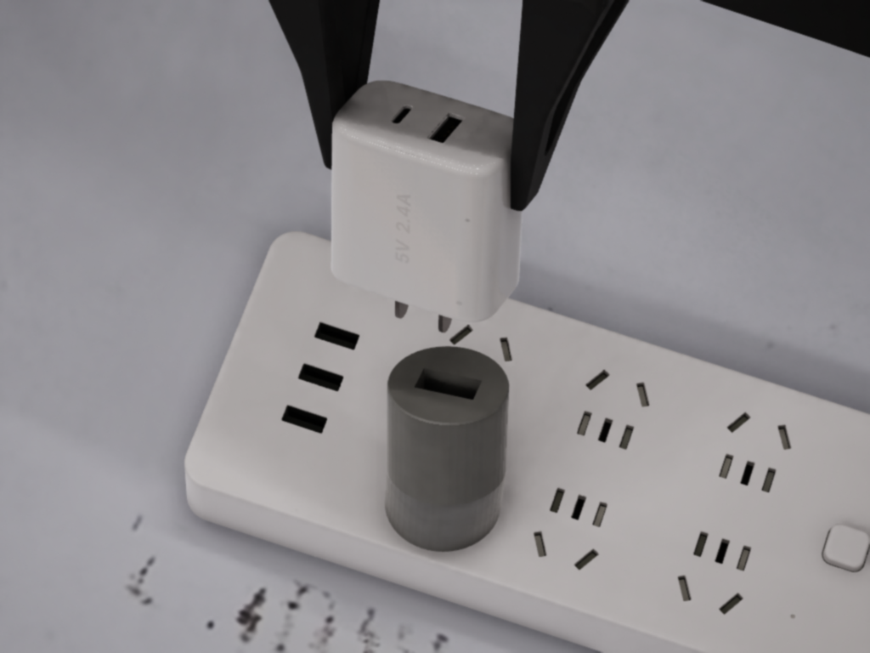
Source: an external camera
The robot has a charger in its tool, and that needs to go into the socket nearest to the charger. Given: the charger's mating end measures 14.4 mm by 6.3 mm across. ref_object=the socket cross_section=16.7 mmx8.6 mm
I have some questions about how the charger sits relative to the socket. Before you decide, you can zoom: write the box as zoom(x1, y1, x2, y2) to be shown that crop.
zoom(220, 50, 580, 410)
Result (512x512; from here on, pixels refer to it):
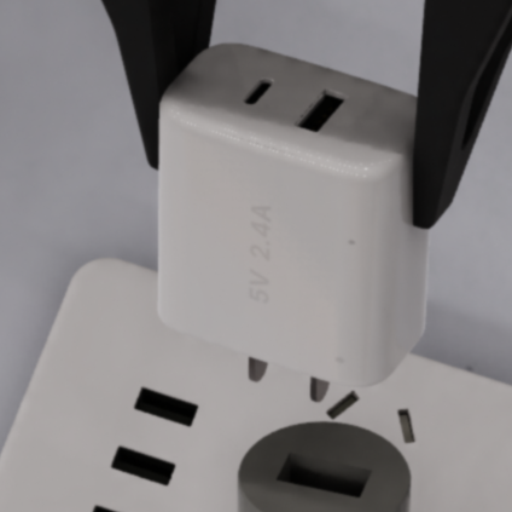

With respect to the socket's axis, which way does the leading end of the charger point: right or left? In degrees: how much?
Left, 1°

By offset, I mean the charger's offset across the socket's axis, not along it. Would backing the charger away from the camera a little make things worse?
Yes

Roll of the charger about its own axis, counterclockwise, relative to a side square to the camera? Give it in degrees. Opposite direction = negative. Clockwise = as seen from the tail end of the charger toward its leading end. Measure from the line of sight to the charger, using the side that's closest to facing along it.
-25

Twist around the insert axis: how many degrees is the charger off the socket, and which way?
9°, clockwise

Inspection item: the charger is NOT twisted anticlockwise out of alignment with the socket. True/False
True

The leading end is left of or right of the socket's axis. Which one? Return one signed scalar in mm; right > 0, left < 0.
-7.0

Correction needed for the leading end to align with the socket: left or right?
Right

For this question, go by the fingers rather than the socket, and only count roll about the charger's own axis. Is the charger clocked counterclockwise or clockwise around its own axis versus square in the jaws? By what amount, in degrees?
Clockwise, 8°

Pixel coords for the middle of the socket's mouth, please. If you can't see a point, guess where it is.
[324, 475]

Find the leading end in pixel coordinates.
[288, 388]

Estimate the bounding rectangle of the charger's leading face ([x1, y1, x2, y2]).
[248, 370, 328, 407]

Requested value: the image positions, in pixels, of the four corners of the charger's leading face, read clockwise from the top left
[261, 370], [328, 392], [316, 407], [248, 385]

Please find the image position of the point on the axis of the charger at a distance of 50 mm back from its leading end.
[295, 175]

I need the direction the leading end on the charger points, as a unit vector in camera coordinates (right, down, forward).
[-0.02, 0.78, 0.62]

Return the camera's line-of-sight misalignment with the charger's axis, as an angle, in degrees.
51°

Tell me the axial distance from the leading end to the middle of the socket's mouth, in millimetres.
14.7 mm

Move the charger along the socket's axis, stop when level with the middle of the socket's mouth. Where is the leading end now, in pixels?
[288, 448]
